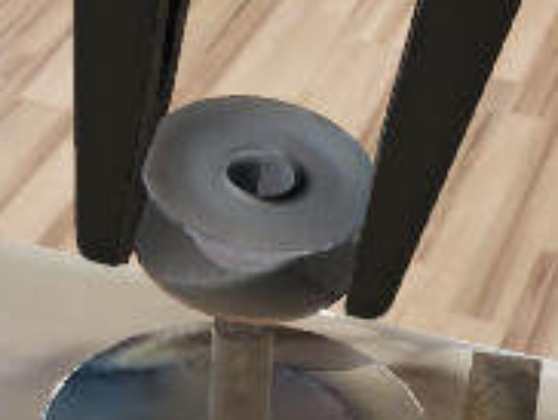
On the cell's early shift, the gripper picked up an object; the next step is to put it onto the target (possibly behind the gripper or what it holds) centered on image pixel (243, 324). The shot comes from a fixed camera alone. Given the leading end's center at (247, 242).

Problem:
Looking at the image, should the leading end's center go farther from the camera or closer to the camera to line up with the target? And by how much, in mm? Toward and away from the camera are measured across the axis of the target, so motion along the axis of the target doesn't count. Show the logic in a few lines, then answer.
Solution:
Leading end at (247, 242), target at (243, 324)
Gap along the axis ≈ 8.6 mm
Pushed straight on, it lands at (243, 319)
Its miss has a component of 5.3 px farther from the camera
Scale that way ≈ 6.2 px/mm
Offset = 5.3 / 6.2 = 0.9 mm
So: 0.9 mm closer

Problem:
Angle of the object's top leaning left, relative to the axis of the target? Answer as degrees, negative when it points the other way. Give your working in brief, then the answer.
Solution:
Leading end at (247, 242)
10 mm back along its center line: (262, 158)
If it were straight, that would be at (252, 146)
The difference has a component of 11.4 px right
At about 11.51 px/mm, that's 11.4 / 11.51 = 1.0 mm
Its top leans asin(1.0 / 10) = 6° that way, so its leading end points left
So: -6

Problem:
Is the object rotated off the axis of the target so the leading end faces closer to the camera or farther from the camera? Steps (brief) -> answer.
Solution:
If it were straight, the object would be seen about 57° from end-on
It's seen about 48° from end-on
Its top leans 57 - 48 = 9° closer to the camera, so its leading end points farther from the camera
So: Farther
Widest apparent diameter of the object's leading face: 232 px
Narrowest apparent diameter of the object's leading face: 154 px
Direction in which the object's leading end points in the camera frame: [-0.22, 0.71, 0.66]
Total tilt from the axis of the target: 11°
